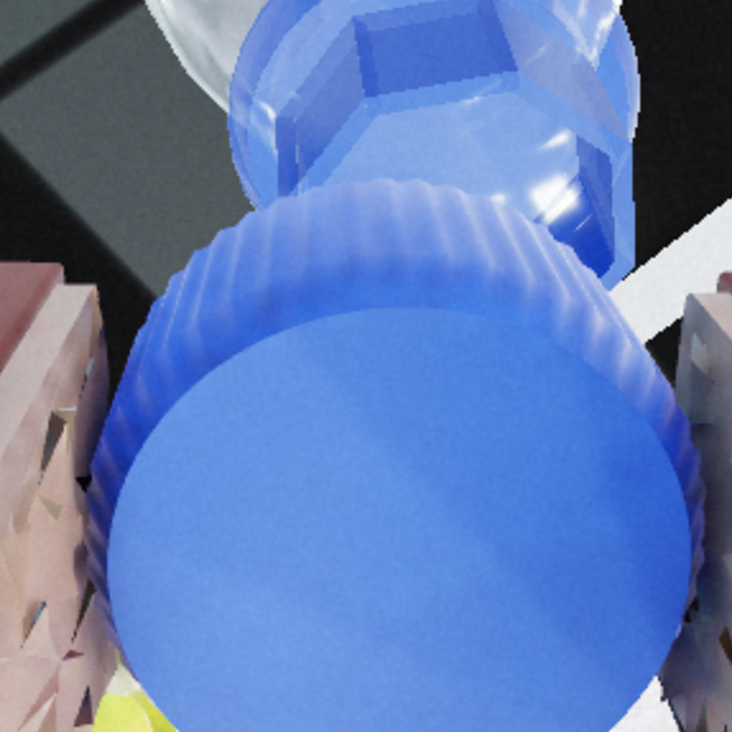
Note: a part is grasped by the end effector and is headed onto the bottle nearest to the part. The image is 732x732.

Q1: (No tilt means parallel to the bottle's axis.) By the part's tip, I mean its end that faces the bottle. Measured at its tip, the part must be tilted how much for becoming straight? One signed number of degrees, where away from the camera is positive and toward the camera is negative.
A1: -17°
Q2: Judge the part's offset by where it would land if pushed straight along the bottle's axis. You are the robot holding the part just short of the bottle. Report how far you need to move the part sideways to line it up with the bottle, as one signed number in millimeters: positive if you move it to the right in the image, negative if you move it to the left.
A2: +7.1 mm
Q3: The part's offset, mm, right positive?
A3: -7.1 mm
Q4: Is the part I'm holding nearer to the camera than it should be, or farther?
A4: It's farther than it should be.
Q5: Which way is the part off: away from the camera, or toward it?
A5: away
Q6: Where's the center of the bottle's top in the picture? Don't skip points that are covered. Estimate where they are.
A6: [461, 237]
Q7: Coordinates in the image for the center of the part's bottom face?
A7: [381, 432]
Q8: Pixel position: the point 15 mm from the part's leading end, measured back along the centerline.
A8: [397, 569]
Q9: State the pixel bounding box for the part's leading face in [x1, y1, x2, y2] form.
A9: [119, 178, 641, 652]
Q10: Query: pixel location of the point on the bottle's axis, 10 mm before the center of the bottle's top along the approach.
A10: [483, 327]
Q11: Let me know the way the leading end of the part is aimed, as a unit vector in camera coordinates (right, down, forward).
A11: [-0.01, -0.35, 0.94]
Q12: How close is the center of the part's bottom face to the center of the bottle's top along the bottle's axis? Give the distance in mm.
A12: 16.7 mm
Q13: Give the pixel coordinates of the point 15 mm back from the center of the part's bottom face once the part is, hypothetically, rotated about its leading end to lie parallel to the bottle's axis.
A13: [407, 639]
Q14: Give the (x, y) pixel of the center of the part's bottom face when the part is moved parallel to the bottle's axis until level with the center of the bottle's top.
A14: [361, 267]
